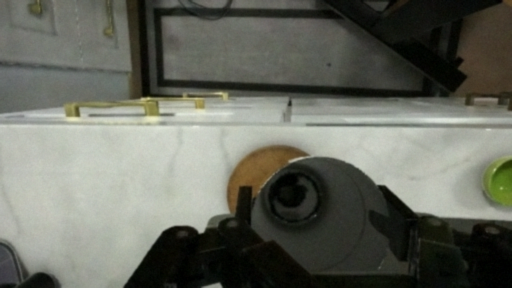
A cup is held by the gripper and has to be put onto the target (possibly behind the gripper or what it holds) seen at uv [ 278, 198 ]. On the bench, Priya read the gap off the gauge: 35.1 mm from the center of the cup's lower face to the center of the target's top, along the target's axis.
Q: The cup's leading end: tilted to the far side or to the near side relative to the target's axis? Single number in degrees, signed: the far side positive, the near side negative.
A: 13

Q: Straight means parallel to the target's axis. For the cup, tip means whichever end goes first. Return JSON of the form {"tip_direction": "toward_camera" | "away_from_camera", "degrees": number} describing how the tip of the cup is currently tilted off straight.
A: {"tip_direction": "away_from_camera", "degrees": 13}

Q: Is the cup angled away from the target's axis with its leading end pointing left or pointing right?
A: Left

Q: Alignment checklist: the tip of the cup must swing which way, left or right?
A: right

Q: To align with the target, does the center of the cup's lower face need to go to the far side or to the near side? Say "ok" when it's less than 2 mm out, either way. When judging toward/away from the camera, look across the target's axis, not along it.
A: Far side

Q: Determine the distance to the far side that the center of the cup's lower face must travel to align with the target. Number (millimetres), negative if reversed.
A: 16.8

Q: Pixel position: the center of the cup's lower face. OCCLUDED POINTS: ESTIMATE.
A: (293, 196)

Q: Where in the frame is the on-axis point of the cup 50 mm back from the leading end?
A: (303, 208)

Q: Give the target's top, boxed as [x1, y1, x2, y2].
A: [226, 147, 331, 246]

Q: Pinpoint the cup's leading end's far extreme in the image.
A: (292, 226)

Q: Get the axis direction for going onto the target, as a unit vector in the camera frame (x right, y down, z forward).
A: [0.12, -0.19, 0.97]

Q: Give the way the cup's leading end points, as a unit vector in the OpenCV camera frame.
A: [0.00, 0.03, 1.00]

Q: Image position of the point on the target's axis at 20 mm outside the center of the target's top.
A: (277, 207)

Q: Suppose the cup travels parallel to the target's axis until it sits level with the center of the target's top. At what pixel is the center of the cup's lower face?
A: (293, 182)

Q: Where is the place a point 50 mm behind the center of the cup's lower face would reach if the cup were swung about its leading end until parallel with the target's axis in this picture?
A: (294, 225)

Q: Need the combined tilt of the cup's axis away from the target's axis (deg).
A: 14°
